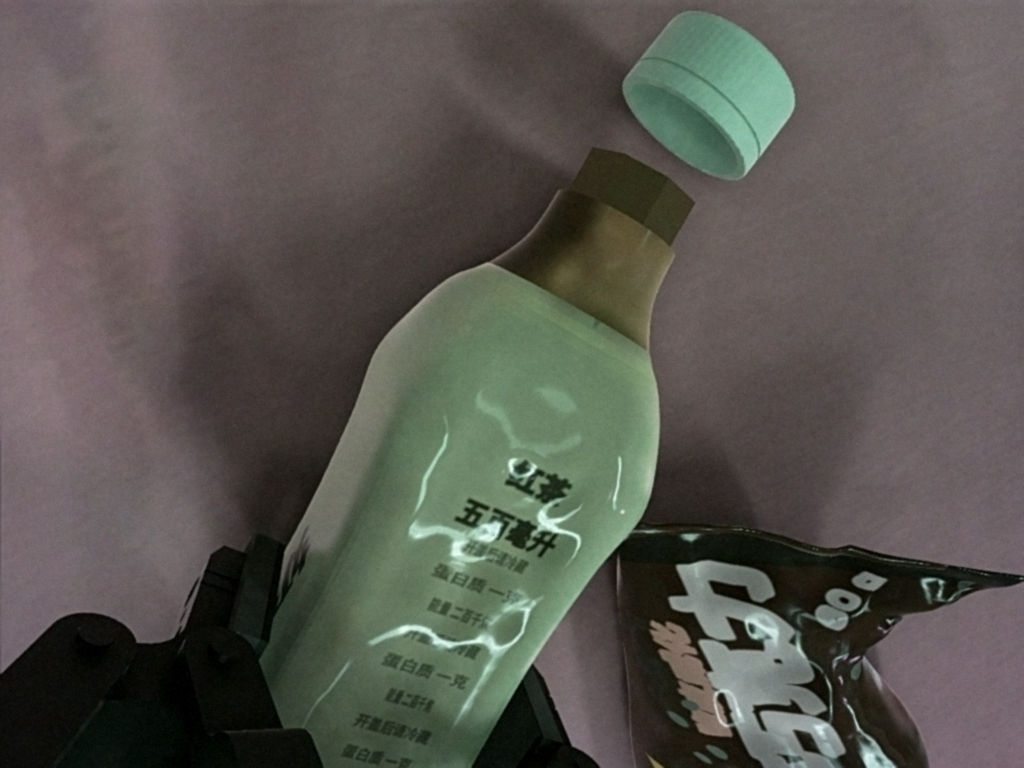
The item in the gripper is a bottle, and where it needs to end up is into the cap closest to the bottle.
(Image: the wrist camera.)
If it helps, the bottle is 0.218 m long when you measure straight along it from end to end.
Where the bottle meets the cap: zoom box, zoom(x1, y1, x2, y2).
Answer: zoom(300, 10, 800, 510)
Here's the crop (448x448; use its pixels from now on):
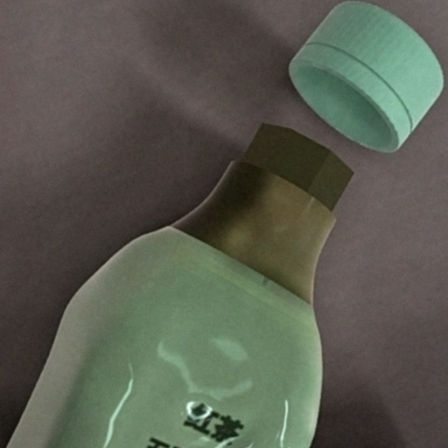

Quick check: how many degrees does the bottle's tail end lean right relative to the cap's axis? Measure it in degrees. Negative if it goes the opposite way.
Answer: 9

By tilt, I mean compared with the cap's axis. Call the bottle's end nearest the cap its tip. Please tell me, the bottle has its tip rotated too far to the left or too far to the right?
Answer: Too far to the left.

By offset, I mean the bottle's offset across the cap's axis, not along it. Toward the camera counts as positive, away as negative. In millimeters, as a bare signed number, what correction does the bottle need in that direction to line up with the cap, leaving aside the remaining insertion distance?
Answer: 5

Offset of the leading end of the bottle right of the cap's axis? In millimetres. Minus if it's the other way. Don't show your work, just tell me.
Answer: 0

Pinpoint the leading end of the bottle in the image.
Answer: (306, 152)

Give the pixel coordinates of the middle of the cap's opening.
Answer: (342, 108)

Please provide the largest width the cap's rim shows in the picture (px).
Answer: 120 px

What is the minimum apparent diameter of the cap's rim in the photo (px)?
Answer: 41 px

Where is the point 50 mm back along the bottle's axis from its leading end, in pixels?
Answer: (201, 337)

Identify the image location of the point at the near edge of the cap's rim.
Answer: (356, 89)

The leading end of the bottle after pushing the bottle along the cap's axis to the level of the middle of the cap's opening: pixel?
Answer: (337, 112)

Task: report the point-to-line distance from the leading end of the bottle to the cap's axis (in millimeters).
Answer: 5 mm
